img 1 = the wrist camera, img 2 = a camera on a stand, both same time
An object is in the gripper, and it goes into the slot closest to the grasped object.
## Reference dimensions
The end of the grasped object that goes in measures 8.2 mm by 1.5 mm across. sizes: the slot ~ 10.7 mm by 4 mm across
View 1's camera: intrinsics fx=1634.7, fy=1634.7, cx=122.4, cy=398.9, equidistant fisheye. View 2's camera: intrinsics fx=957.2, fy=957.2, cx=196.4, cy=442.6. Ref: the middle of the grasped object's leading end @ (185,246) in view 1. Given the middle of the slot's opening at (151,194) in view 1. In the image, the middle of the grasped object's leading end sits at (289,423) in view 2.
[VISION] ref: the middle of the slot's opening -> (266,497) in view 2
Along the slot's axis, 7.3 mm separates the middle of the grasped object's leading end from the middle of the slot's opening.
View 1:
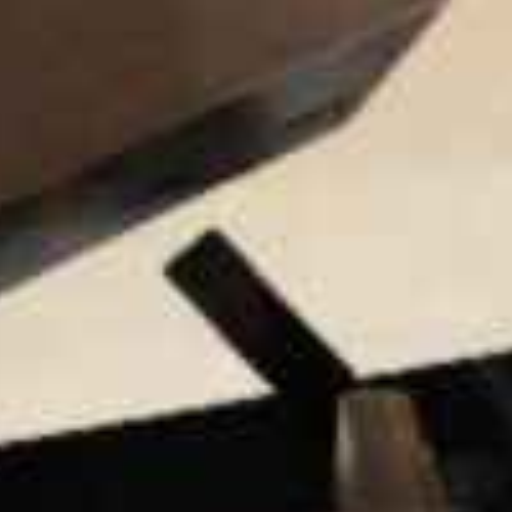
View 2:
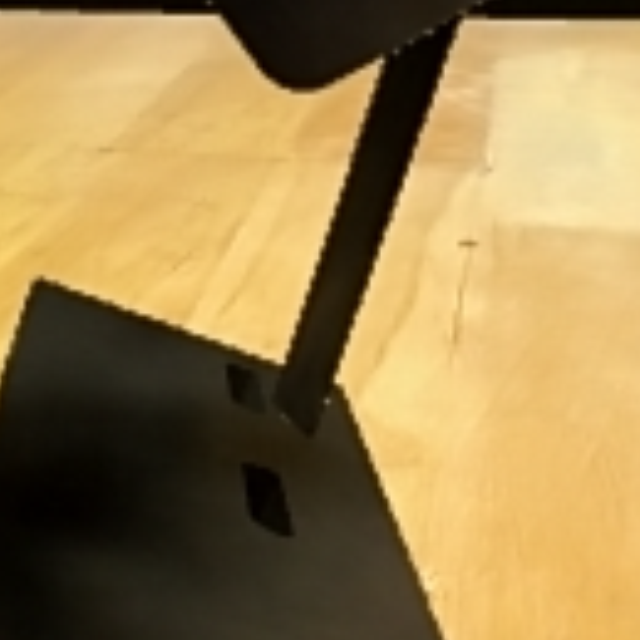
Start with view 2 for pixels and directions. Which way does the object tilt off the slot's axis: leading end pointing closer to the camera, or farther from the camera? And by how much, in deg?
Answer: Closer, 11°

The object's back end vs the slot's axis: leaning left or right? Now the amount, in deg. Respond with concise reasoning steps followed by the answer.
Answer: Leading end at (289,423)
20 mm back along its center line: (368,180)
If it were straight, that would be at (403,195)
The difference has a component of 39.9 px left
At about 13.39 px/mm, that's 39.9 / 13.39 = 3.0 mm
Its back end leans asin(3.0 / 20) = 9° that way, so its leading end points right
=> Left, 9°

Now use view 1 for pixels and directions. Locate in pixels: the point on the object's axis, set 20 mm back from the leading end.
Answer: (311,376)

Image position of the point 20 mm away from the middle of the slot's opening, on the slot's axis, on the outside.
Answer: (239,348)

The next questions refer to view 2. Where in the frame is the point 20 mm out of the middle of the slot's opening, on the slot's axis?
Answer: (373,290)

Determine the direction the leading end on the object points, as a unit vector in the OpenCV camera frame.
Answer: [-0.28, 0.93, 0.24]

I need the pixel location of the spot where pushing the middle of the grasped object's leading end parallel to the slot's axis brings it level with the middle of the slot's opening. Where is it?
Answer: (253,493)

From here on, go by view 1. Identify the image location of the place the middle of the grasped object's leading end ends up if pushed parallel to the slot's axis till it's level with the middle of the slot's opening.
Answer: (153,190)
